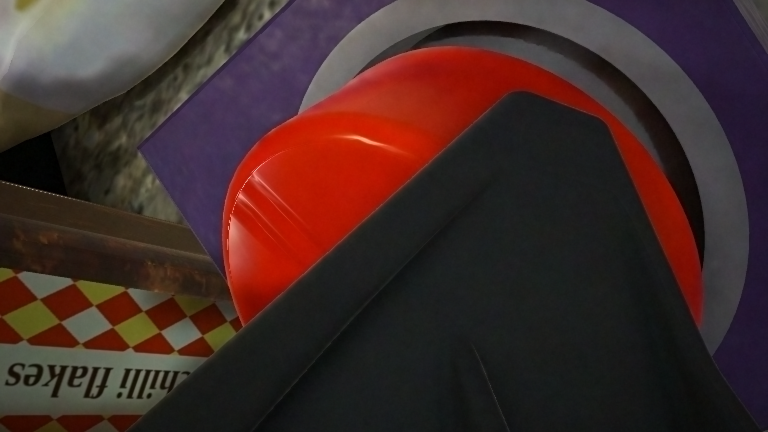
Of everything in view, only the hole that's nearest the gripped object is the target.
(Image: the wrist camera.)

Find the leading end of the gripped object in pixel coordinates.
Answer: [482, 252]
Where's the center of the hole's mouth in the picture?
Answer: [485, 228]
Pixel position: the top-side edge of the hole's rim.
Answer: [496, 20]
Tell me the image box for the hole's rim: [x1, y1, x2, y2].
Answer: [313, 21, 704, 407]
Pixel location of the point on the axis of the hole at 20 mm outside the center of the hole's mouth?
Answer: [427, 284]
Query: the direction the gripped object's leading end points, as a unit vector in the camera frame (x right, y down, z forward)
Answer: [0.57, -0.46, 0.68]
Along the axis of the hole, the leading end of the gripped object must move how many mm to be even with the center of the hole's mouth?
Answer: 6.9 mm
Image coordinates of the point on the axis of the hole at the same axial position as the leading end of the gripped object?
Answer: [467, 245]
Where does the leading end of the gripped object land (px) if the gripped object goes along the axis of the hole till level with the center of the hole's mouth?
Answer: [500, 235]
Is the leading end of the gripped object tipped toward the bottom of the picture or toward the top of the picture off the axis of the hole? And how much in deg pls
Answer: Up, 10°
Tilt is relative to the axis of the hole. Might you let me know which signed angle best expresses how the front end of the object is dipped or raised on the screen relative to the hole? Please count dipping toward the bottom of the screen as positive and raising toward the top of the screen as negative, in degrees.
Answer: -10°
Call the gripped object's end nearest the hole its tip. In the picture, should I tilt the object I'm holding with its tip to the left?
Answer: Yes
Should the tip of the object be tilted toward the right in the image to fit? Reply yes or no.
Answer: no
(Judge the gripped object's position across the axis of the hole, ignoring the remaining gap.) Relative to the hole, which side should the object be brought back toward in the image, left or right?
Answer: Left
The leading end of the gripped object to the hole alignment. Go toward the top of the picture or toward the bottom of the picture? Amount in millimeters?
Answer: Up, 0.6 mm
